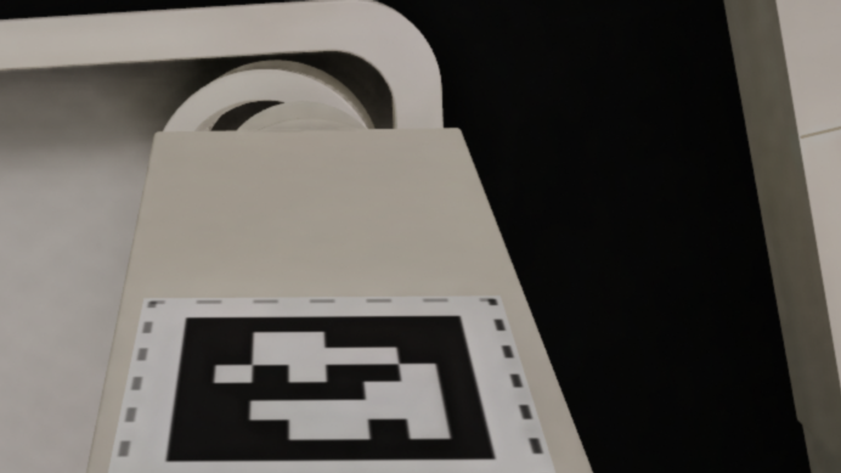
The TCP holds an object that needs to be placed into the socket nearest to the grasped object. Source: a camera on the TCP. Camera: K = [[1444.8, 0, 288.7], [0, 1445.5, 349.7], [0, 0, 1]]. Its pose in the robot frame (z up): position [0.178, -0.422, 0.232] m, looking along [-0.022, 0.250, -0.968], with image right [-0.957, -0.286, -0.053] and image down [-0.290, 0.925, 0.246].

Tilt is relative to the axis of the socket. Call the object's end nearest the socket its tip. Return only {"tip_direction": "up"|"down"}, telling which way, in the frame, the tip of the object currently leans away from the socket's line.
{"tip_direction": "up"}

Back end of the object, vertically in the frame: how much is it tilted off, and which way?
13°, down

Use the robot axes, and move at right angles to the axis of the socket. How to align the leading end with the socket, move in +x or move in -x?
+x

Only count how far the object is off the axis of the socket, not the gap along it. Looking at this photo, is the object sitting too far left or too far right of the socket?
It's sitting too far right.

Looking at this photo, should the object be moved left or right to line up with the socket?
It should be moved left.

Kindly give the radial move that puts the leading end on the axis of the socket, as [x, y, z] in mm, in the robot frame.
[5.0, 6.8, 0.0]

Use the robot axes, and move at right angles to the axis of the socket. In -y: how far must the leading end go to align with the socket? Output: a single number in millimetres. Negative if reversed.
-7

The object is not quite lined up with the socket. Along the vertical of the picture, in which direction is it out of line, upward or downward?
Upward

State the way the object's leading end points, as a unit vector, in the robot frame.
[0.13, -0.19, -0.97]

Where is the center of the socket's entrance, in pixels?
[262, 188]

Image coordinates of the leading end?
[301, 180]

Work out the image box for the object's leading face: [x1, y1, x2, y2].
[216, 98, 386, 259]

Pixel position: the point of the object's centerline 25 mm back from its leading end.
[307, 266]

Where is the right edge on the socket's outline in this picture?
[350, 188]

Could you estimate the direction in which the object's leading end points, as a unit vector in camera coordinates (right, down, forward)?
[-0.02, -0.46, 0.89]

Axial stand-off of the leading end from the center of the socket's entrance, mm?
Hard to tell when looking along the axis: about 22 to 43 mm. A side view would settle it.

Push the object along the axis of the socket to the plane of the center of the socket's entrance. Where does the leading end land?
[311, 151]
